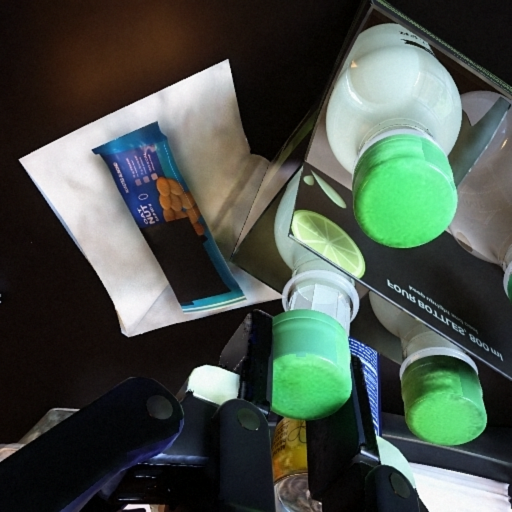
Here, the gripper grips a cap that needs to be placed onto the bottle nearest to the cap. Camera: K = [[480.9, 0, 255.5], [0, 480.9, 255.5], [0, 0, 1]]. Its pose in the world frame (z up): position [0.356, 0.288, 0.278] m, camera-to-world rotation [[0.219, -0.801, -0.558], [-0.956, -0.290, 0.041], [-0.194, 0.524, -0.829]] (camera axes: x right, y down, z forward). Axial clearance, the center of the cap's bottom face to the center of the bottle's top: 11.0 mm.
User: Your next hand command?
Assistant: Swing the cap's rear end 7° to the left, pivoting on its leading end. Shift the cap 3.2 mm to the right and 6.0 mm away from the viewer. Then slide it straight on.

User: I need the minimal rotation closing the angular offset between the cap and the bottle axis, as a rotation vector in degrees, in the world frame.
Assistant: [-6, -2, 0]

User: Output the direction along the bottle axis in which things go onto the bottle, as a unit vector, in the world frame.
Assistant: [0.00, 0.00, -1.00]

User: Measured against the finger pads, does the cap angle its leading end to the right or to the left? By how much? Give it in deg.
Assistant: 0°

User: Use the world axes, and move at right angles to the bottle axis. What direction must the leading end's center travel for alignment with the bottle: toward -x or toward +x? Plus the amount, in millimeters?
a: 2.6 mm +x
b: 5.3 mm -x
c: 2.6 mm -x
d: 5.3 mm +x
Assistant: b

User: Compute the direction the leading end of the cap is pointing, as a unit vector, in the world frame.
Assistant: [-0.03, 0.11, -0.99]
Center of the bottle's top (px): (315, 336)
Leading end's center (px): (303, 344)
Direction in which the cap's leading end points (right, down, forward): [0.08, -0.53, 0.84]
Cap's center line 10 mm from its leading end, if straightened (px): (298, 369)
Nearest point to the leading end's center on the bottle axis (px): (311, 360)
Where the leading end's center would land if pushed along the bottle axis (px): (307, 319)
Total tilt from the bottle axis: 7°
